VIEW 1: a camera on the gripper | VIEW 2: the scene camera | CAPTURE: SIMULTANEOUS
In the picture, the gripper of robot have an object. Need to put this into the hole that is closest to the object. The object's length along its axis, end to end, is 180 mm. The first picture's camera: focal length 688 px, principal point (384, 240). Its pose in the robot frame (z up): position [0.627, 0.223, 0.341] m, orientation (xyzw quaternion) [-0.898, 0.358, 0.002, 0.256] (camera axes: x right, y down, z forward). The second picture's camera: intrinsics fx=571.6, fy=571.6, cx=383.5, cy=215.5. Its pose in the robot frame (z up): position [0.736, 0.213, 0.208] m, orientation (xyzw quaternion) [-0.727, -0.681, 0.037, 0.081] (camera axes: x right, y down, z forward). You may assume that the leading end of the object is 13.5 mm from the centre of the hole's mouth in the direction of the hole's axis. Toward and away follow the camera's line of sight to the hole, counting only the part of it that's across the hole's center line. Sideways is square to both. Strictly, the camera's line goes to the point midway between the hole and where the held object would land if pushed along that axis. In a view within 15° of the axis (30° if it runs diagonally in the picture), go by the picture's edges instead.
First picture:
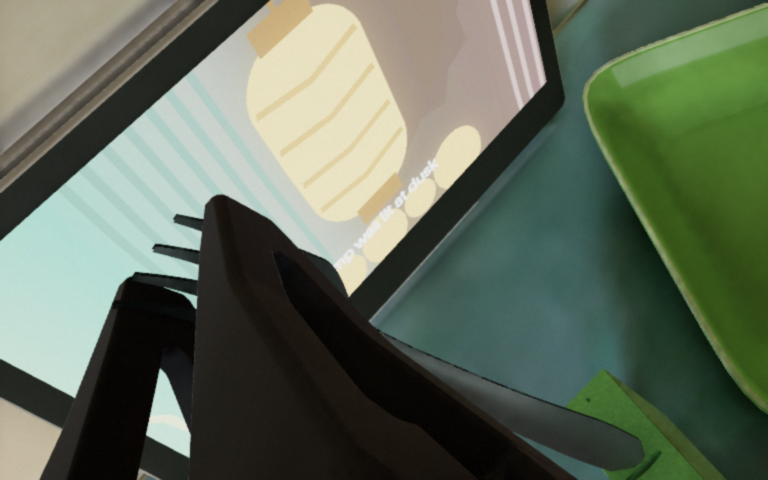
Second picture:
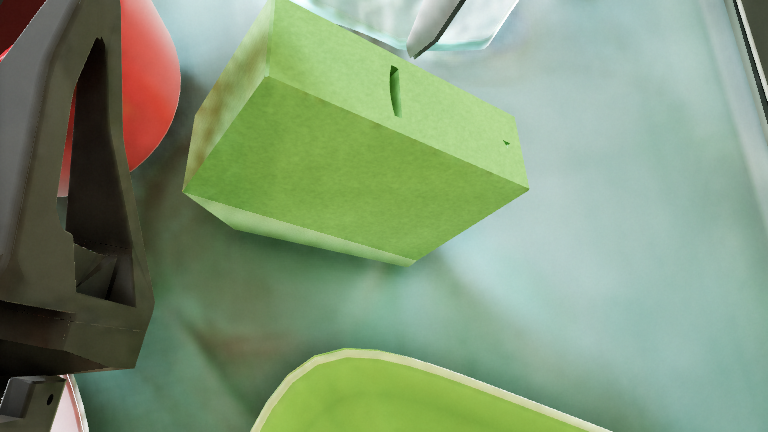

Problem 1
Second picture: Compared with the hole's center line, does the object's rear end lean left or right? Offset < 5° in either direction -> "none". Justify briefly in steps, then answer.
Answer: Leading end at (409, 49)
10 mm back along its center line: (433, 11)
If it were straight, that would be at (440, 16)
The difference has a component of 8.2 px left
At about 5.15 px/mm, that's 8.2 / 5.15 = 1.6 mm
Its rear end leans asin(1.6 / 10) = 9° that way, so its leading end points right
=> left

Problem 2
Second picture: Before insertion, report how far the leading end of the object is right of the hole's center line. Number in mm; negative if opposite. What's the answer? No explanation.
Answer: -4.0

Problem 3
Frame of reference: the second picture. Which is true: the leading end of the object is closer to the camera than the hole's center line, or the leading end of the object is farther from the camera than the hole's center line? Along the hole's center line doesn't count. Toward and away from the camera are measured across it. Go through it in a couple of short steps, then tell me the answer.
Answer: The second picture: leading end at (409, 49), hole at (395, 90)
The first picture: leading end at (638, 461), hole at (644, 467)
Let g be the gap along the axis, d the offset away from the second picture's camera, and s the offset to the right in the second picture
s ≈ -4.0 mm
In the second picture it looks 8.1 mm out along the axis: 0.83 g + 0.56 d + 0.01 s = 8.1
In the first picture it looks -0.6 mm across the axis (down is positive): 0.67 d - 0.74 s = -0.6
Solving: g = 13.4 mm, d = -5.3 mm
=> closer
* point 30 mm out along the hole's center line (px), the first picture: (594, 434)
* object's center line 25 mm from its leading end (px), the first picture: (599, 444)
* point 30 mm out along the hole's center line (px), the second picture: (485, 0)
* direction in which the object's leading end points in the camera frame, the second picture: [-0.44, 0.52, 0.73]
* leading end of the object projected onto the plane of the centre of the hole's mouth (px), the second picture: (373, 87)
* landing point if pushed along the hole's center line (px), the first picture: (660, 476)
